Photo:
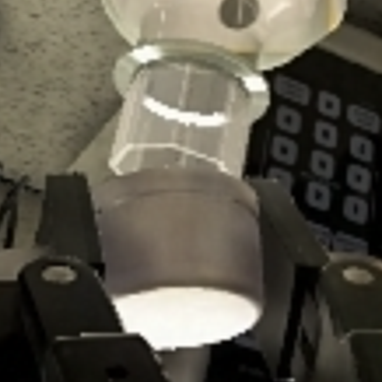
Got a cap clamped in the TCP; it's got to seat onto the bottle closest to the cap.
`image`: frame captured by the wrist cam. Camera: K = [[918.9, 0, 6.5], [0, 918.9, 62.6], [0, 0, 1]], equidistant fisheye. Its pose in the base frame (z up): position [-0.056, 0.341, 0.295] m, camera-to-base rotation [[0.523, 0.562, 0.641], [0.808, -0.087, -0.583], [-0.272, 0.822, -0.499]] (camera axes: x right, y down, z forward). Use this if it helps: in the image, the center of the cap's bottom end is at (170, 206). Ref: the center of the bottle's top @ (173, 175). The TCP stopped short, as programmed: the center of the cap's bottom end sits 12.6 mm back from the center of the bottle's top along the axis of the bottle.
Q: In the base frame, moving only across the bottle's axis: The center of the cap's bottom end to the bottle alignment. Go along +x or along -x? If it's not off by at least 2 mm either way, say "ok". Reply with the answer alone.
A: +x

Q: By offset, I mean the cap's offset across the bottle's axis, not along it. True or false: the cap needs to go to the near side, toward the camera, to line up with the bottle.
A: False

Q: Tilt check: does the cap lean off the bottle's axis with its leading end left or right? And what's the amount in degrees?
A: left, 14°

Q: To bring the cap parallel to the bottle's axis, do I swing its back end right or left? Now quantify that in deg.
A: left, 14°

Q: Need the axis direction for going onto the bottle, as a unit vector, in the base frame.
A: [0.00, 0.00, -1.00]

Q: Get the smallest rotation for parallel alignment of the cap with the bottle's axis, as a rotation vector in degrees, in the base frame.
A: [13, -4, 0]

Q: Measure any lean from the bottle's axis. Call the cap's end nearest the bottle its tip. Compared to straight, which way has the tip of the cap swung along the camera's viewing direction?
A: Away from the camera

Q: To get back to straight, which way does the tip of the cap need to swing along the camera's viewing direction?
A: Toward the camera

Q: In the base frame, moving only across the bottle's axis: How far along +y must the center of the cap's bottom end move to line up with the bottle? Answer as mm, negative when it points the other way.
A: -6.9
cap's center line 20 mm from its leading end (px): (174, 311)
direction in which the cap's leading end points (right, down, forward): [0.04, -0.82, 0.57]
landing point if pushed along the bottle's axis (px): (182, 146)
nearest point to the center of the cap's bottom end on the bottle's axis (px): (160, 232)
